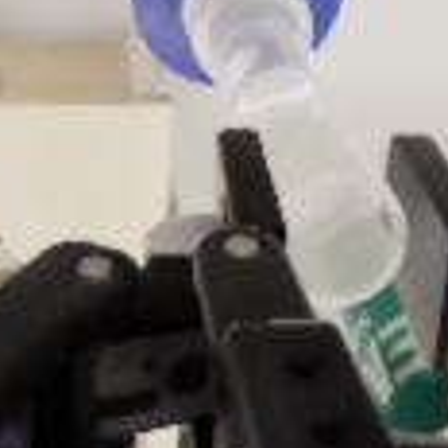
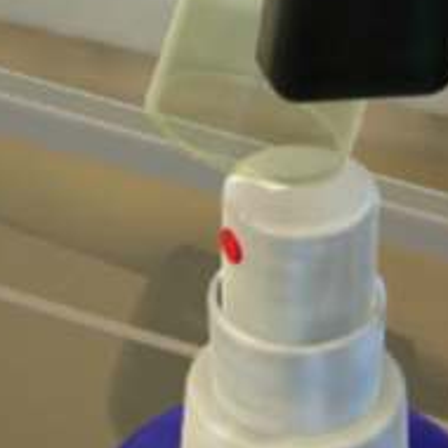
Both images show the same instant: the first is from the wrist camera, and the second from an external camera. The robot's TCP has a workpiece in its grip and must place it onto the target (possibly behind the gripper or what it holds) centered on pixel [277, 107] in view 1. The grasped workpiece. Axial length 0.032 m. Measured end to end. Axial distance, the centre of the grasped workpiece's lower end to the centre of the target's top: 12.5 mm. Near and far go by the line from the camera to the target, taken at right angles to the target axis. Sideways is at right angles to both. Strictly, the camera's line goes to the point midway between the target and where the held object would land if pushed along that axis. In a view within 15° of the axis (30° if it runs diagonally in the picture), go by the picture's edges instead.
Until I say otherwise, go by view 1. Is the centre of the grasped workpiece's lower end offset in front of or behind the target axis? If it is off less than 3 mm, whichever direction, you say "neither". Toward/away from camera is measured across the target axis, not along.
behind
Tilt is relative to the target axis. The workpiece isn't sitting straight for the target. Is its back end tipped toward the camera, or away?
Toward
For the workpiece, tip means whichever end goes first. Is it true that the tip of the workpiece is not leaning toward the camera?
Yes
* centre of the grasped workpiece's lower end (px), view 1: (302, 178)
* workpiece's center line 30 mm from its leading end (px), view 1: (333, 236)
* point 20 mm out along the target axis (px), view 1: (299, 167)
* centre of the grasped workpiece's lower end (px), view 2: (246, 130)
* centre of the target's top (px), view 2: (301, 187)
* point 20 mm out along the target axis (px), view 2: (302, 50)
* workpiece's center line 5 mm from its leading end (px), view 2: (259, 93)
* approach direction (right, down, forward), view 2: [0.00, 0.80, 0.60]
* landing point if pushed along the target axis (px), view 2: (246, 216)
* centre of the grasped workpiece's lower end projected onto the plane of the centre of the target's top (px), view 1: (288, 141)
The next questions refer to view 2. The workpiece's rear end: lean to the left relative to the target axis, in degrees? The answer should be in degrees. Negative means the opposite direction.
-16
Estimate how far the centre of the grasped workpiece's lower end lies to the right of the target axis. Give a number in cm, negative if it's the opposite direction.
-0.63
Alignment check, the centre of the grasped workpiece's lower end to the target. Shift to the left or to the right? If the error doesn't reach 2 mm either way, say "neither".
right
